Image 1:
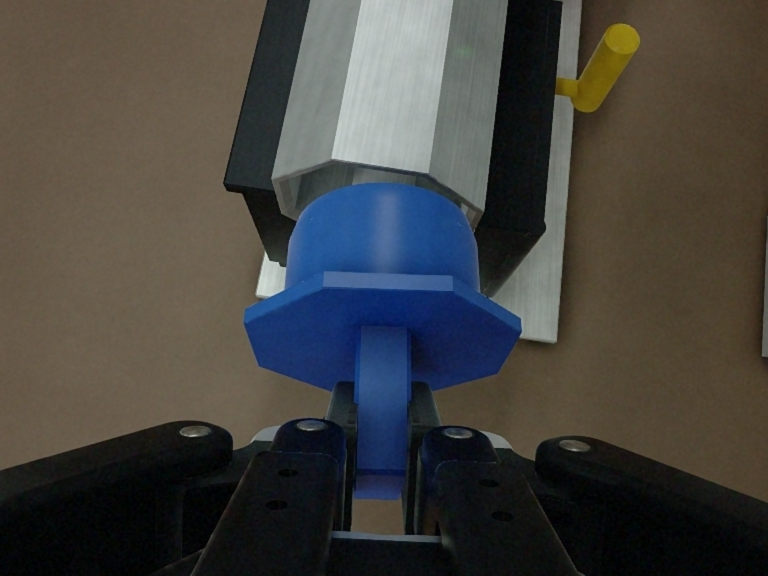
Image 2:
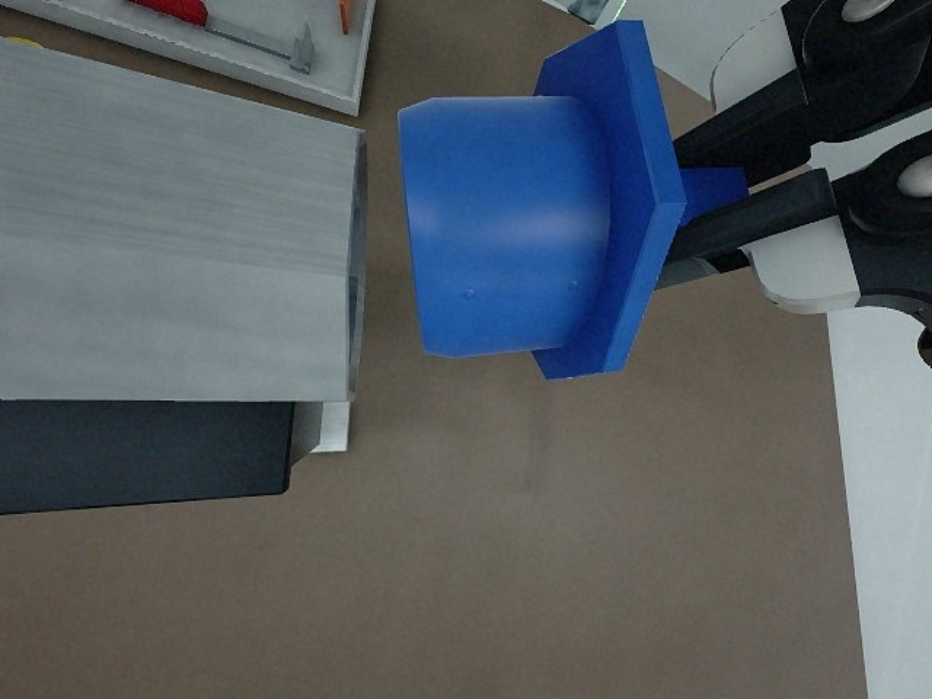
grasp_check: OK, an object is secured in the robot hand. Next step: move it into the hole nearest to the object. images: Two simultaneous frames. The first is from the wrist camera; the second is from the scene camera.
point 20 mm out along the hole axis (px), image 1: (365, 279)
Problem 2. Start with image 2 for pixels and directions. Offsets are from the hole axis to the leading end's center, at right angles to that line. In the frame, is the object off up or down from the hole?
up
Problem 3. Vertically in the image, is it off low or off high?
High
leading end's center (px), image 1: (383, 234)
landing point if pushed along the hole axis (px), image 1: (389, 197)
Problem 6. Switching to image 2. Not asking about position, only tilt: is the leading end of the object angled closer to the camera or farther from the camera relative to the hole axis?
farther
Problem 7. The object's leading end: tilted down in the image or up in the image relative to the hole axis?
down
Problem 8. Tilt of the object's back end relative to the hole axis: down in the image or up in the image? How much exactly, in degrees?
up, 12 degrees
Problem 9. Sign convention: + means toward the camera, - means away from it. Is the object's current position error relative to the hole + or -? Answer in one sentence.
The error is +.
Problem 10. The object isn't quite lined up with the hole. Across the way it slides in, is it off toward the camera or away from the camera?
toward
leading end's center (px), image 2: (414, 247)
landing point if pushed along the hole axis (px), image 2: (359, 238)
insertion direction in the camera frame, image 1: [0.15, -0.95, 0.28]
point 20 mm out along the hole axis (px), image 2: (442, 287)
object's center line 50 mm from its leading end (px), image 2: (632, 233)
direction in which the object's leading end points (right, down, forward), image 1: [0.01, -0.88, 0.47]
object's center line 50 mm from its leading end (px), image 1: (379, 420)
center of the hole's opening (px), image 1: (376, 213)
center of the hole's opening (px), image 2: (360, 277)
